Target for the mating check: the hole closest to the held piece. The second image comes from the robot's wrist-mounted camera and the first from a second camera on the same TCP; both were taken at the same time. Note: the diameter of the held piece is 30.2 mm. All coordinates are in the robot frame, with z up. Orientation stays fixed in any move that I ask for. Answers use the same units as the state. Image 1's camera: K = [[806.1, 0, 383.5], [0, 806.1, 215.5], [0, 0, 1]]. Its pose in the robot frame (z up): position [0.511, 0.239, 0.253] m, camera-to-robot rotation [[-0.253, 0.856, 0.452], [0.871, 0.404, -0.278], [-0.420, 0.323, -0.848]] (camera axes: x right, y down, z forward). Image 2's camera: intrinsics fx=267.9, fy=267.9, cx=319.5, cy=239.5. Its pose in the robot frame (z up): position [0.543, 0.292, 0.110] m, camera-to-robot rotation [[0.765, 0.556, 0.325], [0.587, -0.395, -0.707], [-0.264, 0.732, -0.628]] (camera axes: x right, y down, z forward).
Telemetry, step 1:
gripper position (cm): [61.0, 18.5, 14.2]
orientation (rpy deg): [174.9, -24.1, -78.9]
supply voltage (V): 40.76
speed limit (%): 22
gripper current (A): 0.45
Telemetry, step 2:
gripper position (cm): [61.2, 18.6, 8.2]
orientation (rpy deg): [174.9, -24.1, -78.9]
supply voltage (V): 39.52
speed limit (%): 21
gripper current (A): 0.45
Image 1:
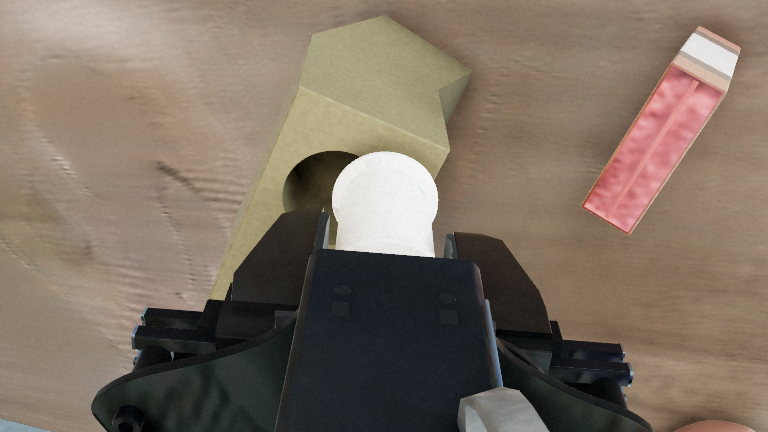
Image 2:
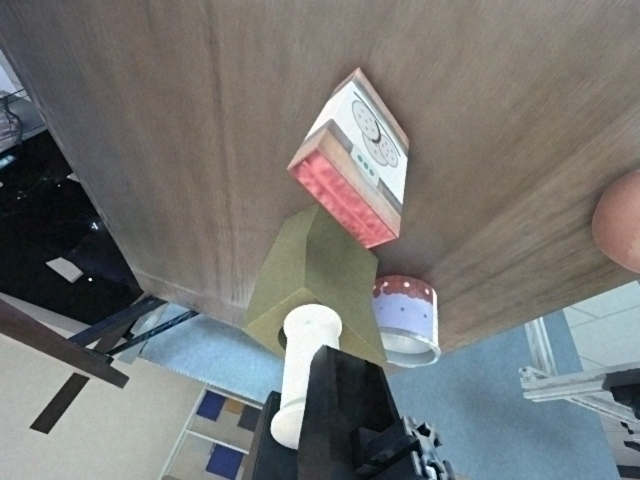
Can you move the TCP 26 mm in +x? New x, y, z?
[63.8, 18.6, 8.2]
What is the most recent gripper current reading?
0.45 A
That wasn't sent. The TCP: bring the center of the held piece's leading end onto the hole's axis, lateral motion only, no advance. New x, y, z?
[61.8, 17.4, 8.8]
